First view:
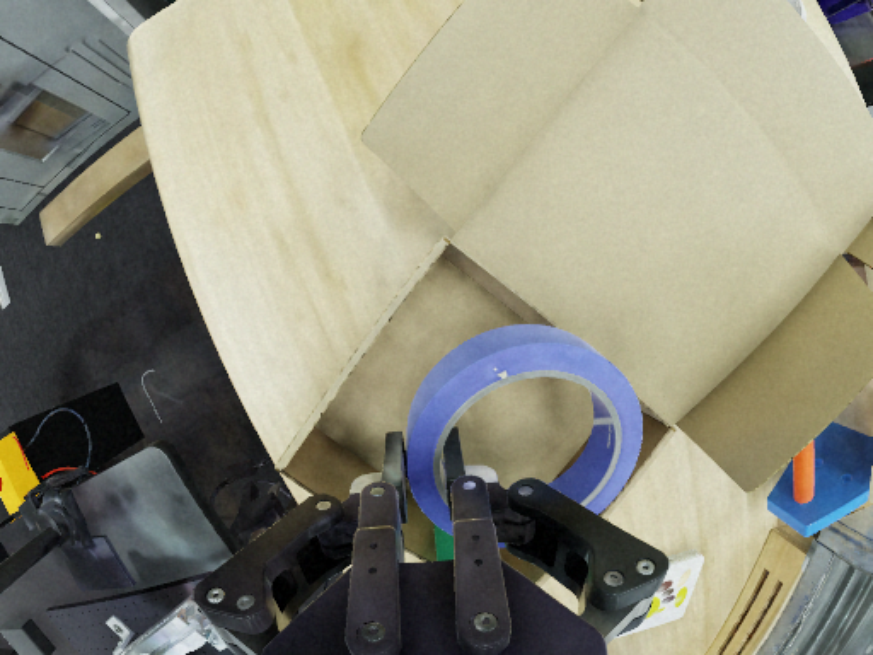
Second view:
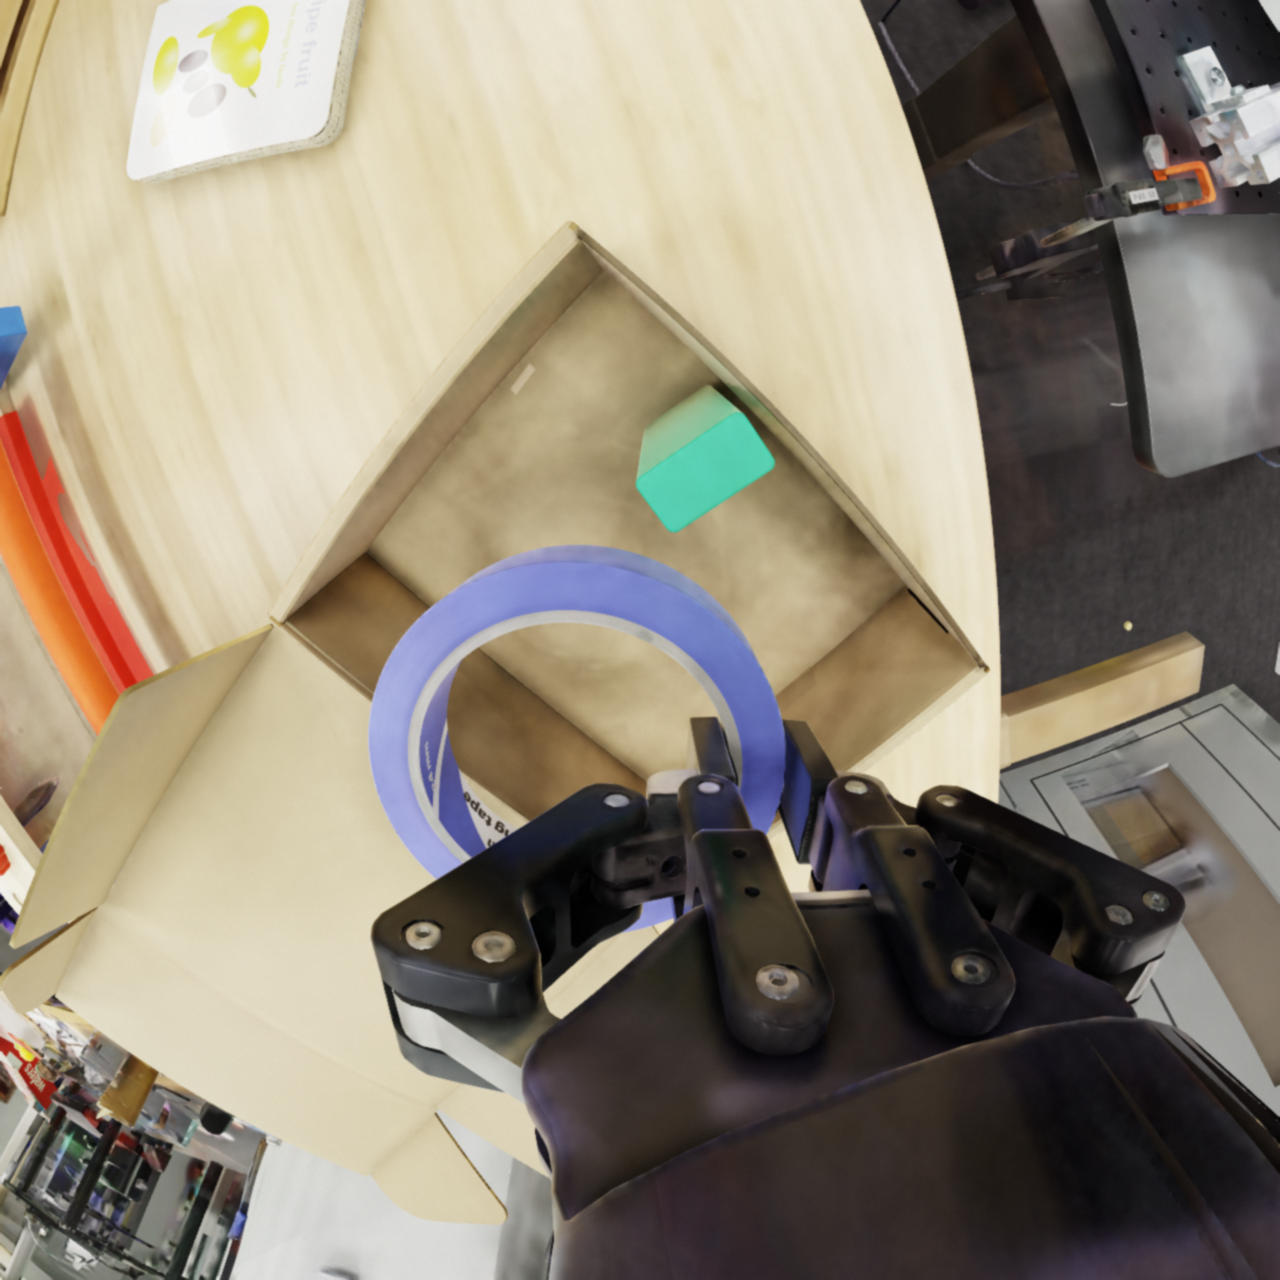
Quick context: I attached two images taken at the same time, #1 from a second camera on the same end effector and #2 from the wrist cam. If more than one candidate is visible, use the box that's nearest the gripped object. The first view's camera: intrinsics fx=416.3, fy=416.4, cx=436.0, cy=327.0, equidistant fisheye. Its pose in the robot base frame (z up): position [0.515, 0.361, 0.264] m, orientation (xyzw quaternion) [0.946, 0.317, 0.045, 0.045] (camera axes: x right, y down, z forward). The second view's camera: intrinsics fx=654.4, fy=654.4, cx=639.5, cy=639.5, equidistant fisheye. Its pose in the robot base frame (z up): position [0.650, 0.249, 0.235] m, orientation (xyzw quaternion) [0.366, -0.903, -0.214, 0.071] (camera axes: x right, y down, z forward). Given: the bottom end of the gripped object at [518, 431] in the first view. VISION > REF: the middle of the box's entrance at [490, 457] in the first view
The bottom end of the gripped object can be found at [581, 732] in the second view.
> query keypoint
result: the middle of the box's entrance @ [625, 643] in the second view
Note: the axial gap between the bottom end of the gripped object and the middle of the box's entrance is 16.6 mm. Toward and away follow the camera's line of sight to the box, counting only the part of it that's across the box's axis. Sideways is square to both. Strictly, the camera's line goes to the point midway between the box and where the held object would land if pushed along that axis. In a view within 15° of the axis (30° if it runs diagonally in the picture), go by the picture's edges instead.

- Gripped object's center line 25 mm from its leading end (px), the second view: [572, 776]
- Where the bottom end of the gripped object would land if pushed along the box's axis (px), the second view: [587, 701]
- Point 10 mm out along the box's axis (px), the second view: [623, 659]
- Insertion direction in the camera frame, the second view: [0.03, -0.44, 0.90]
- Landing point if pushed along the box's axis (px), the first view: [510, 419]

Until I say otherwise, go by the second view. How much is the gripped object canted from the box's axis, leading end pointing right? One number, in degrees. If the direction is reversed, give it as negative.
0

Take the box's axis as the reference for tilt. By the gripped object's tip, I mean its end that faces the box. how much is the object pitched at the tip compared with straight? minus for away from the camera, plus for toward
-9°
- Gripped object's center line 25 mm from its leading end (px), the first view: [531, 460]
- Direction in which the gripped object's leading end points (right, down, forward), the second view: [0.00, -0.29, 0.96]
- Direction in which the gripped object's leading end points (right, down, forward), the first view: [-0.05, -0.27, 0.96]

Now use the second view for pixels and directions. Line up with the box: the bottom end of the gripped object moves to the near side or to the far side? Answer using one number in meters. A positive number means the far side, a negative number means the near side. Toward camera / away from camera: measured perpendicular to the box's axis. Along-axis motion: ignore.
-0.021

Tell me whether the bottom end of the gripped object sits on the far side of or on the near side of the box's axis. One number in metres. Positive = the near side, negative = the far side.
-0.021
